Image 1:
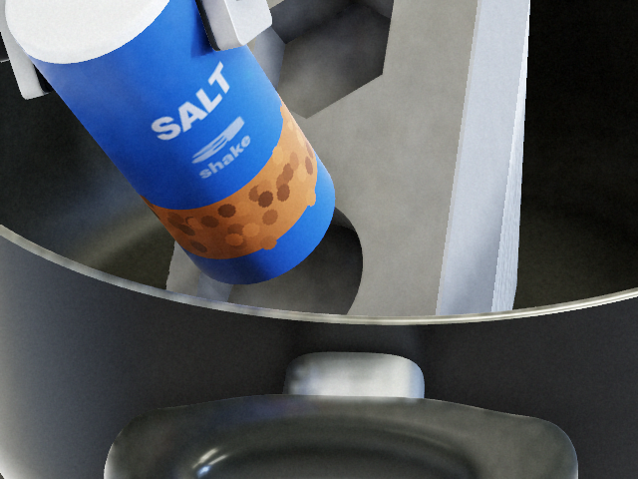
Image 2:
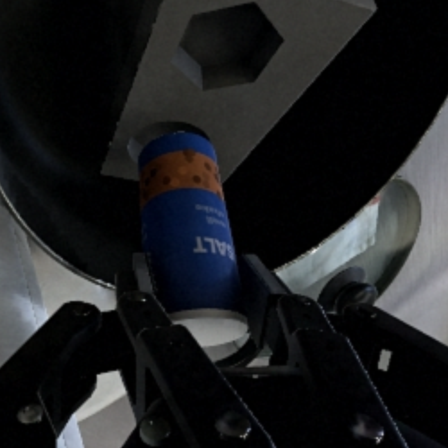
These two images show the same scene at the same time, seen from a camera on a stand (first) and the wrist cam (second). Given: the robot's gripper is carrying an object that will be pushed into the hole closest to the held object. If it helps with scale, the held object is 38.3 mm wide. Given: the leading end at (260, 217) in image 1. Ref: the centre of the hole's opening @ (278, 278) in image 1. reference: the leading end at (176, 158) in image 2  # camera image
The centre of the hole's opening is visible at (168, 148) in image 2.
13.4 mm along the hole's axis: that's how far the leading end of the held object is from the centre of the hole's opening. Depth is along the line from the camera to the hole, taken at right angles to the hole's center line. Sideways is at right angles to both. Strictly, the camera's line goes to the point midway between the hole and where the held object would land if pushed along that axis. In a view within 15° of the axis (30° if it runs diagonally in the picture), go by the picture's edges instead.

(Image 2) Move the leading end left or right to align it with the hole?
Left

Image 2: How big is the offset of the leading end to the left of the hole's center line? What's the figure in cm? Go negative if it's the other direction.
-0.4

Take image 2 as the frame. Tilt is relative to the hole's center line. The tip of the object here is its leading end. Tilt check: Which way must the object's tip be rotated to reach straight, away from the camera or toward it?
The tip must be rotated 5° toward the camera.

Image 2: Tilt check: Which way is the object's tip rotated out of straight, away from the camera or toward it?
The tip is rotated 5° away from the camera.

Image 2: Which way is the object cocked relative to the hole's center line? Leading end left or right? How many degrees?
Left, 4°

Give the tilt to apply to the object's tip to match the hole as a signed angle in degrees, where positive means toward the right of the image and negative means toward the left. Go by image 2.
+4°

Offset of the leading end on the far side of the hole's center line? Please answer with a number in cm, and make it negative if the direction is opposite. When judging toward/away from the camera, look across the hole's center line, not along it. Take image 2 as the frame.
-0.9

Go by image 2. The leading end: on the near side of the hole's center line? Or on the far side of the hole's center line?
Near side
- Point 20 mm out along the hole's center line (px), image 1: (241, 242)
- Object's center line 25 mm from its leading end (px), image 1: (218, 157)
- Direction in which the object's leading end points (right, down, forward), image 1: [0.36, 0.52, 0.77]
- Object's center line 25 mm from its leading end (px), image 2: (180, 198)
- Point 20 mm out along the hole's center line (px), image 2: (169, 179)
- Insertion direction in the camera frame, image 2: [0.04, -0.88, 0.47]
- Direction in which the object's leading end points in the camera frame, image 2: [-0.02, -0.83, 0.55]
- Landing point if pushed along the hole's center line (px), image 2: (175, 137)
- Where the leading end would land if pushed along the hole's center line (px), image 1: (284, 241)
